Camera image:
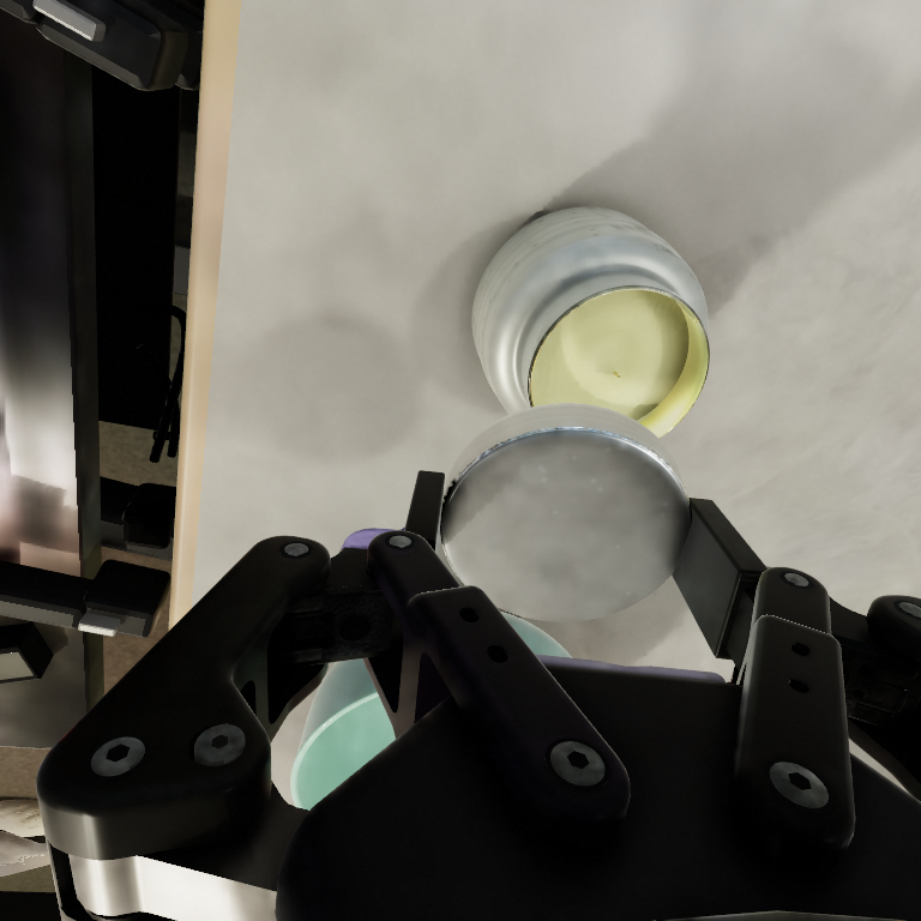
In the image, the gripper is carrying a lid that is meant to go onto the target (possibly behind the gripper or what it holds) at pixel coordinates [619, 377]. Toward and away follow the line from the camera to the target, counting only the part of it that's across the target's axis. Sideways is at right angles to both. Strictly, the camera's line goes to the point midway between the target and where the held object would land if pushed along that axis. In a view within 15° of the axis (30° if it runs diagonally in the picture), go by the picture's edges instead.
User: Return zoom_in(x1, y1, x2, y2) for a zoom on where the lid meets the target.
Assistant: zoom_in(210, 220, 740, 750)
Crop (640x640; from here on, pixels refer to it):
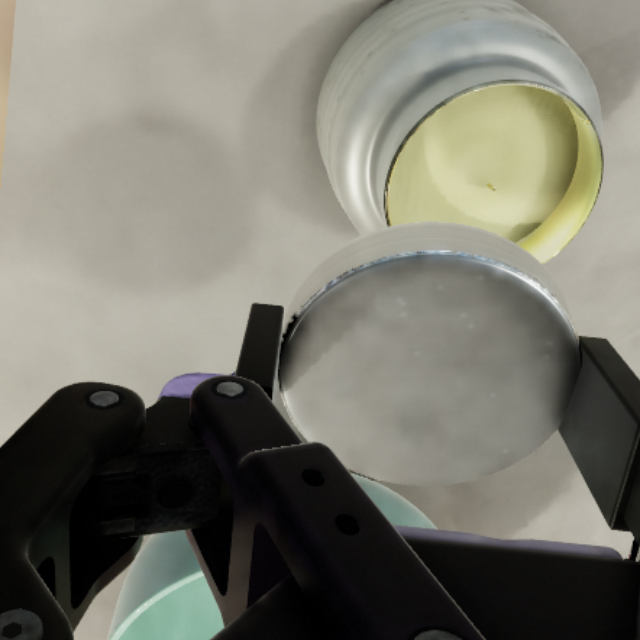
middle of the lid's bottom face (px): (423, 346)
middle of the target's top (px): (494, 191)
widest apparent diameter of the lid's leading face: 288 px
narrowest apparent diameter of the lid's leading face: 228 px
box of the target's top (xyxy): [384, 79, 603, 285]
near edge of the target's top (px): (449, 97)
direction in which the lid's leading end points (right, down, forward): [0.07, -0.55, 0.83]

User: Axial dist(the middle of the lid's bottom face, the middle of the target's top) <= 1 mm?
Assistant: no
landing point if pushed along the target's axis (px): (386, 251)

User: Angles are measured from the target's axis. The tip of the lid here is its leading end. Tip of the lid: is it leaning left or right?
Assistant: Right.

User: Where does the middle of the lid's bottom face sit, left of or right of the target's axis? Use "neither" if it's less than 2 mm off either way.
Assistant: left

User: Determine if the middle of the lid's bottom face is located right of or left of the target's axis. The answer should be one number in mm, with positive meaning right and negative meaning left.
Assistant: -32.5
